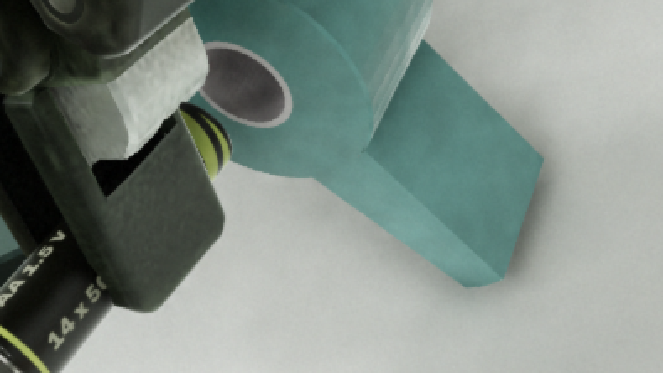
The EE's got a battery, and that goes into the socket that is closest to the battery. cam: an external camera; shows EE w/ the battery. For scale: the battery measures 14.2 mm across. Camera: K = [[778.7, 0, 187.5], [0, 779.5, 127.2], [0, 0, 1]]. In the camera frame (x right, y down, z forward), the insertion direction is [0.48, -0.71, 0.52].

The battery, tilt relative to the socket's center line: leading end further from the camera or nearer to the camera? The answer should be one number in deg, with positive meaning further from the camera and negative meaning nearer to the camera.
1
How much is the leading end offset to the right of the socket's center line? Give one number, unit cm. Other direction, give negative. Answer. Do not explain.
-0.13
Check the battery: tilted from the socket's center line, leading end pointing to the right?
yes
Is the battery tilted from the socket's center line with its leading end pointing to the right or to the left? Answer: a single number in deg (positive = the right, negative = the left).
5
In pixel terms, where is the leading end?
(202, 127)
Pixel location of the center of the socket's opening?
(239, 86)
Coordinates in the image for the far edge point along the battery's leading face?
(191, 144)
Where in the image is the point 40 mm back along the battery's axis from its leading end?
(50, 306)
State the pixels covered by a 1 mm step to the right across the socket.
5.6
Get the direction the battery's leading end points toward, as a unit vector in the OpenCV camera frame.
[0.55, -0.64, 0.53]
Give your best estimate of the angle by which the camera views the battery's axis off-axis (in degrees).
57°
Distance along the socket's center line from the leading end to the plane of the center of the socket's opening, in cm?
1.23 cm
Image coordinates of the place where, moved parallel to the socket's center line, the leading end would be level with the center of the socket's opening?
(235, 78)
